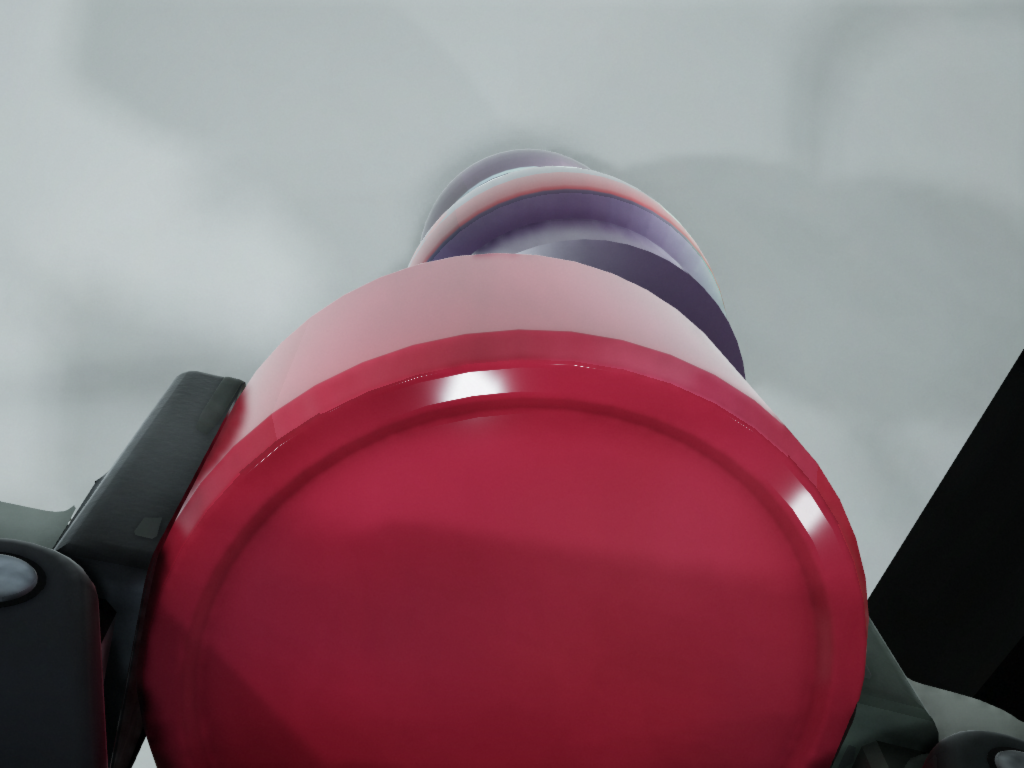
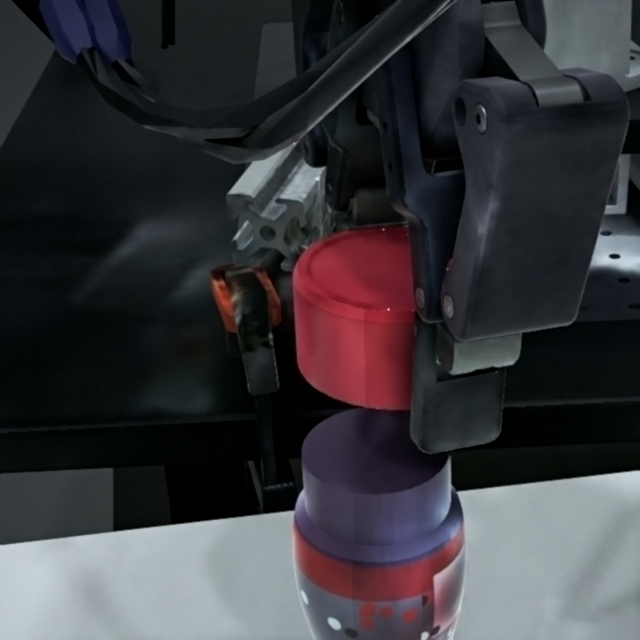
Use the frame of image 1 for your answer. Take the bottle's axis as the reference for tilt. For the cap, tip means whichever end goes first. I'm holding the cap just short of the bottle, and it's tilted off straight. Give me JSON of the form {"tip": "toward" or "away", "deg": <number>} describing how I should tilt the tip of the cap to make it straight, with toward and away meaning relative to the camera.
{"tip": "away", "deg": 3}
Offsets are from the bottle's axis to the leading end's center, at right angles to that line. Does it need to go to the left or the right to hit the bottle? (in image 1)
right
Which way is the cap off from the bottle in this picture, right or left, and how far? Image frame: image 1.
Left, 11.4 mm
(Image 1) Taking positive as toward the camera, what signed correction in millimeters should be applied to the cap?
-2.4 mm
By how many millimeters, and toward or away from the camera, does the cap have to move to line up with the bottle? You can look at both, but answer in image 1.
2.4 mm away from the camera.
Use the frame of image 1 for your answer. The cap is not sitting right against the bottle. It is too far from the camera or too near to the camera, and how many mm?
Too near to the camera, by 2.4 mm.
